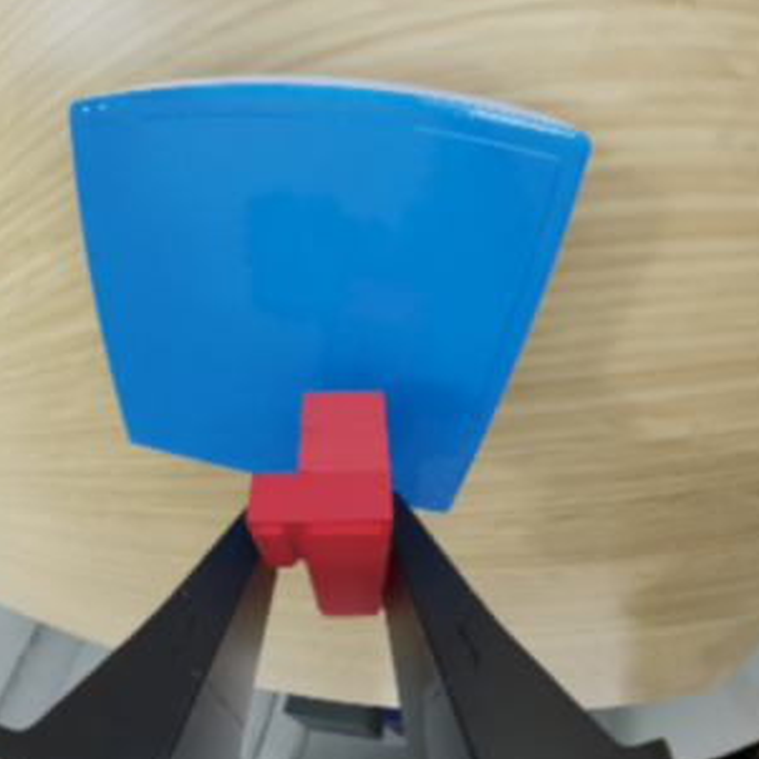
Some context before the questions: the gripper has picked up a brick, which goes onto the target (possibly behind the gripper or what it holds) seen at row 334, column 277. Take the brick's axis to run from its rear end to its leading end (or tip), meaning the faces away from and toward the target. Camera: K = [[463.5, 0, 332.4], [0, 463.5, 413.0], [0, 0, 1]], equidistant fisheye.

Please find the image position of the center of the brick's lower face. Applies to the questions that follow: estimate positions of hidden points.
(347, 462)

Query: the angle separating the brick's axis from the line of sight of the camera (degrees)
54

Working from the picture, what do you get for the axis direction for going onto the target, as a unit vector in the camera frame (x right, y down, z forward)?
[0.23, -0.64, 0.74]

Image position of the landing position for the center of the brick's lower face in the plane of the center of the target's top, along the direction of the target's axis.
(356, 429)

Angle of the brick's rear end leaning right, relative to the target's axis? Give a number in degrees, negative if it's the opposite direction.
+14

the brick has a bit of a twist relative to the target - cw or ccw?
ccw

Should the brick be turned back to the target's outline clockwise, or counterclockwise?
clockwise

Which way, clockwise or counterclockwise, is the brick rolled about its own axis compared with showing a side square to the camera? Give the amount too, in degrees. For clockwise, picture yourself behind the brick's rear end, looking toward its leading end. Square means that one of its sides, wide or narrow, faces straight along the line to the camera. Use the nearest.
2 degrees counterclockwise

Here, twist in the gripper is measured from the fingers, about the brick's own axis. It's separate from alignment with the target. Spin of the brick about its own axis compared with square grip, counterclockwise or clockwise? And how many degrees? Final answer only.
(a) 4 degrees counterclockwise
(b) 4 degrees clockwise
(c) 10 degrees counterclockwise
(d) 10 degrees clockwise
a

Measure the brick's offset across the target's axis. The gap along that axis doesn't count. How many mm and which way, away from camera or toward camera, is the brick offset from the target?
17.8 mm away from the camera.

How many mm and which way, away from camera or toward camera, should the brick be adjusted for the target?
17.8 mm toward the camera.

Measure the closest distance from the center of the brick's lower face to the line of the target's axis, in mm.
31.9

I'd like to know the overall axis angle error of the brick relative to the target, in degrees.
14
